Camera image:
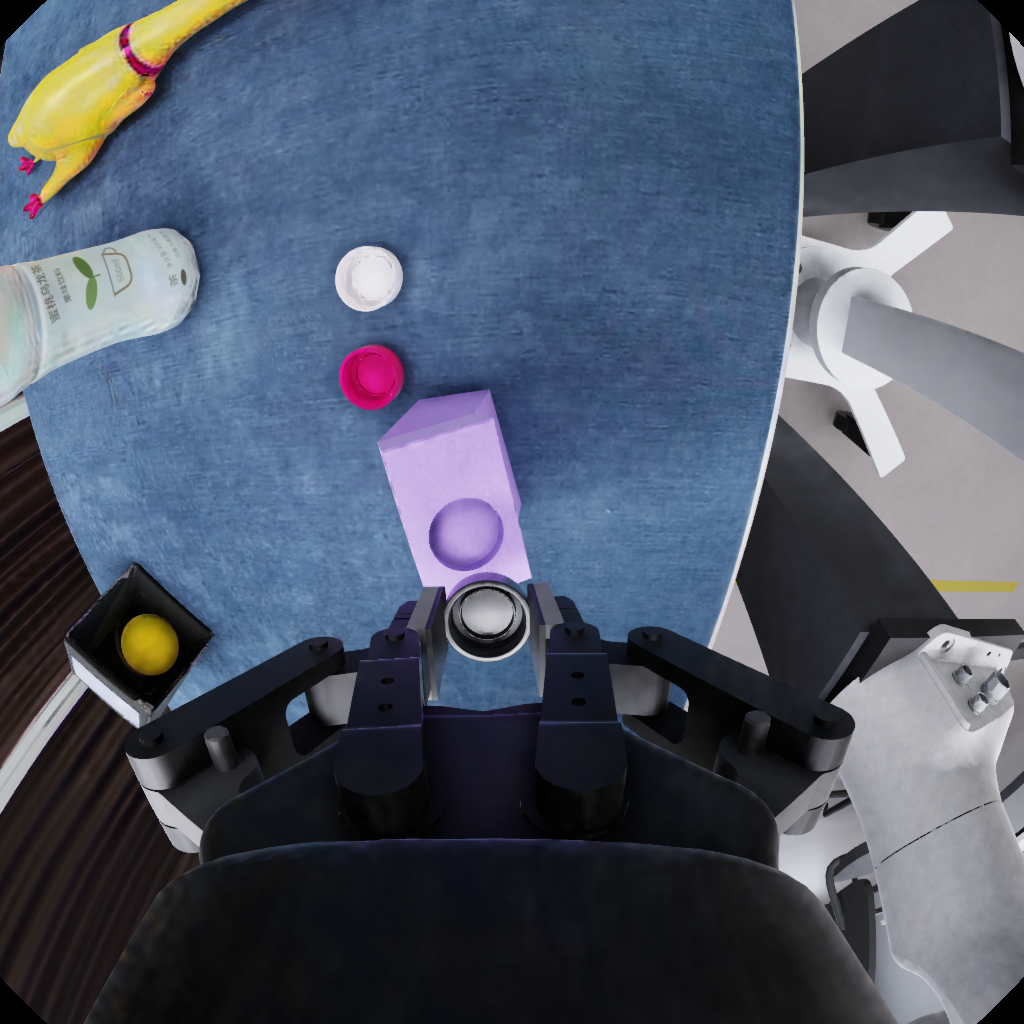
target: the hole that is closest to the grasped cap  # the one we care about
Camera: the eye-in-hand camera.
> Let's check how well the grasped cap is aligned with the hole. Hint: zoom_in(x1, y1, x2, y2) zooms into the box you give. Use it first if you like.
zoom_in(360, 390, 640, 670)
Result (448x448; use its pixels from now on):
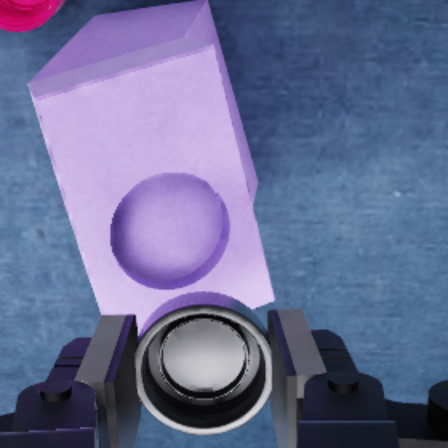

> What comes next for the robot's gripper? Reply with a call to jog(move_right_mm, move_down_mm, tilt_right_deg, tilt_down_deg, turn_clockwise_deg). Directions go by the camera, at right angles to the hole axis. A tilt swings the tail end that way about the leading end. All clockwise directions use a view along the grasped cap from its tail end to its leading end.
jog(0.6, -17.9, 16, 5, 0)

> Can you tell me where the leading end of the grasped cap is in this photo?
x=203, y=353

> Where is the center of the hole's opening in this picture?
x=171, y=232

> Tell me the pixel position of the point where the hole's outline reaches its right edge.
x=229, y=226

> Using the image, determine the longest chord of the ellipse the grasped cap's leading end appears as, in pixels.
135 px

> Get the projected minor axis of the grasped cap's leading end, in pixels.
124 px

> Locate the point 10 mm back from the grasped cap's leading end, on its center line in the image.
x=203, y=372

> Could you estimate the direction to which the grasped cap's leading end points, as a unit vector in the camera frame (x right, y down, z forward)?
[-0.05, -0.18, 0.98]

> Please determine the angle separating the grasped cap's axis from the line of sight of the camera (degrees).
22.4 degrees

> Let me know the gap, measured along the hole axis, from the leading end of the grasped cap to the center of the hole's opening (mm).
30 mm

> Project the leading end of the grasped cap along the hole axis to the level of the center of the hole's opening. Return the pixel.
x=170, y=300

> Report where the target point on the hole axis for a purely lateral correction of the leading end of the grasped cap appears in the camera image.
x=204, y=275
